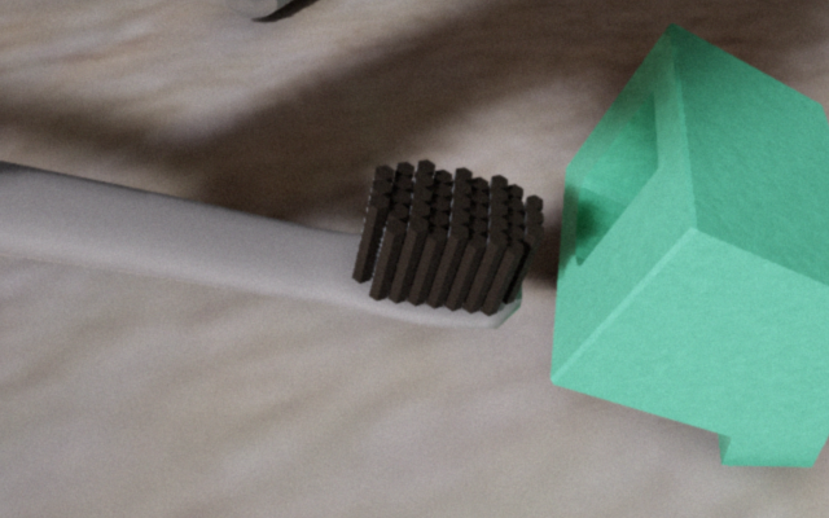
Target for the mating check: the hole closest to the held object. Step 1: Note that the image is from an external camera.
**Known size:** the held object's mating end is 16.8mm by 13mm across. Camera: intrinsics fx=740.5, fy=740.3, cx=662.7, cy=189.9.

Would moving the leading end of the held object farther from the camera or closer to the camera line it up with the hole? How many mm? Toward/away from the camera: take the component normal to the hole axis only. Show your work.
Leading end at [534, 262], hole at [613, 179]
Gap along the axis ≈ 6.6 mm
Pushed straight in, it lands at [580, 279]
Its miss has a component of 6.6 px closer to the camera
Scale that way ≈ 2.56 px/mm
Offset = 6.6 / 2.56 = 2.6 mm
Answer: farther, 2.6 mm
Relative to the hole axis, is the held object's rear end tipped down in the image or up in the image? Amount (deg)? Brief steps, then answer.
Leading end at [534, 262]
30 mm back along its center line: [274, 219]
If it were straight, that would be at [289, 172]
The difference has a component of 49.8 px down in the image
At about 9.07 px/mm, that's 49.8 / 9.07 = 5.5 mm
Its rear end leans asin(5.5 / 30) = 11° that way, so its leading end points up in the image
Answer: down, 11°
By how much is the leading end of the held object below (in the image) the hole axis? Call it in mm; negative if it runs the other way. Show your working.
Leading end at [534, 262], hole at [613, 179]
Gap along the axis ≈ 6.6 mm
Pushed straight in, it lands at [580, 279]
Its miss has a component of 104.6 px down in the image
Scale that way ≈ 7.53 px/mm
Offset = 104.6 / 7.53 = 13.9 mm
Answer: 13.9
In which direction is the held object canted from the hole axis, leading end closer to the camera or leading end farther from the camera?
closer
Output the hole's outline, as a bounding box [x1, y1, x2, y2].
[573, 86, 659, 273]
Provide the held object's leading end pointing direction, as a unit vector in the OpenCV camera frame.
[0.91, 0.20, 0.37]
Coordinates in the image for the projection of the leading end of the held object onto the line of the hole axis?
[570, 161]
